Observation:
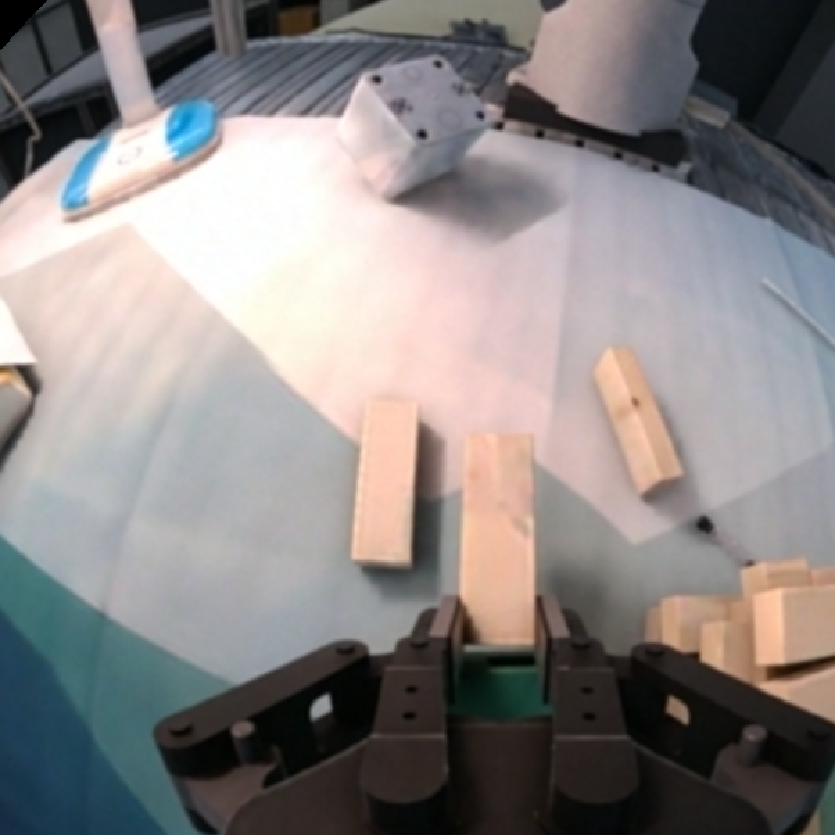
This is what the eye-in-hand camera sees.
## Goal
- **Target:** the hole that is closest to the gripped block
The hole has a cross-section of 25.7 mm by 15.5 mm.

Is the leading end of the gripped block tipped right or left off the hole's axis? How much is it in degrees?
Right, 1°

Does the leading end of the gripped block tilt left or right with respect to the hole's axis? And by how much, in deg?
Right, 1°

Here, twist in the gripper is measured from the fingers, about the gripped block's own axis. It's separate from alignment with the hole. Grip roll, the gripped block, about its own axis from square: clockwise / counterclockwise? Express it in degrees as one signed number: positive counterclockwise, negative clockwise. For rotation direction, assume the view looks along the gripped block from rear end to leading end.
-5

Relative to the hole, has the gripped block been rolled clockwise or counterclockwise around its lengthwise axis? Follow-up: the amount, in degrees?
Clockwise, 13°

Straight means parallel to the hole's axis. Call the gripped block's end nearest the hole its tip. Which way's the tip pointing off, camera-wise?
Toward the camera.

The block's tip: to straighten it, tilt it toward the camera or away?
Away, by 11°.

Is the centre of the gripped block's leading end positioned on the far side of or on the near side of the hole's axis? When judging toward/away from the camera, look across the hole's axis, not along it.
Near side

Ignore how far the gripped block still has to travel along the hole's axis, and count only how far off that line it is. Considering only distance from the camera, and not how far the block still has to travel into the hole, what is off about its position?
It is too close to the camera
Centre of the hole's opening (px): (524, 661)
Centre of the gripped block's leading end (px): (498, 645)
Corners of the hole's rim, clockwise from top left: (485, 656), (554, 654), (566, 664), (490, 667)
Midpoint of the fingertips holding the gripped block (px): (499, 629)
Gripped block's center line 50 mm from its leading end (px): (499, 504)
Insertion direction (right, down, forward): [-0.02, 0.99, -0.16]
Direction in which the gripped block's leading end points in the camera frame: [-0.01, 0.94, -0.35]
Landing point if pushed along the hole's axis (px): (498, 663)
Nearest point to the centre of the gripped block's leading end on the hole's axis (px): (525, 643)
